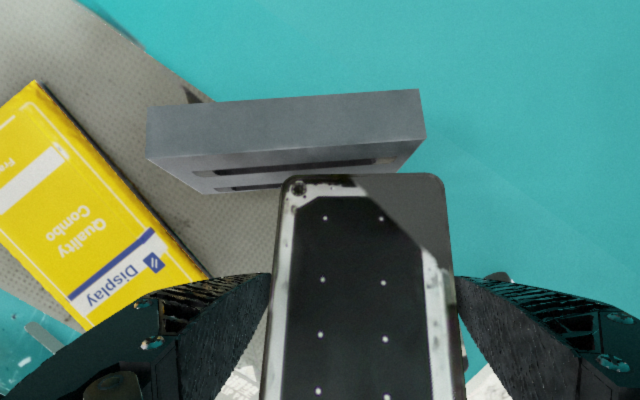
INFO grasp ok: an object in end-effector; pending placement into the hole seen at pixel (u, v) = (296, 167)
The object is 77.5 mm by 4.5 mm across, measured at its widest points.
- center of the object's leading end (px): (359, 175)
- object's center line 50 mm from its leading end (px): (358, 279)
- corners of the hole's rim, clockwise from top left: (211, 170), (378, 158), (374, 164), (217, 175)
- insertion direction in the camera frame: [-0.08, -0.97, 0.21]
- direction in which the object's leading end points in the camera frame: [0.05, -0.93, 0.36]
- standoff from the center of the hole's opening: 7.8 mm
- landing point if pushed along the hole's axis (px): (357, 160)
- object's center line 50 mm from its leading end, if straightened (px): (371, 280)
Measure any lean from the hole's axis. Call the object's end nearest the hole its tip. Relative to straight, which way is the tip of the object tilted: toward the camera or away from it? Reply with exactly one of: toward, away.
away
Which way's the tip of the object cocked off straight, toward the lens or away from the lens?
Away
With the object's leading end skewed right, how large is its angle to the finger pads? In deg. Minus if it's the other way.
+1.1
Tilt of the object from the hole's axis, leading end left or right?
right
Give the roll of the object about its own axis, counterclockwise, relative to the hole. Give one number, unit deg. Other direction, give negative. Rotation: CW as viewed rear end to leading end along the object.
+8.9
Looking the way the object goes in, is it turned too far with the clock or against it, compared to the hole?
Against it
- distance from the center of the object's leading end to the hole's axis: 31.0 mm
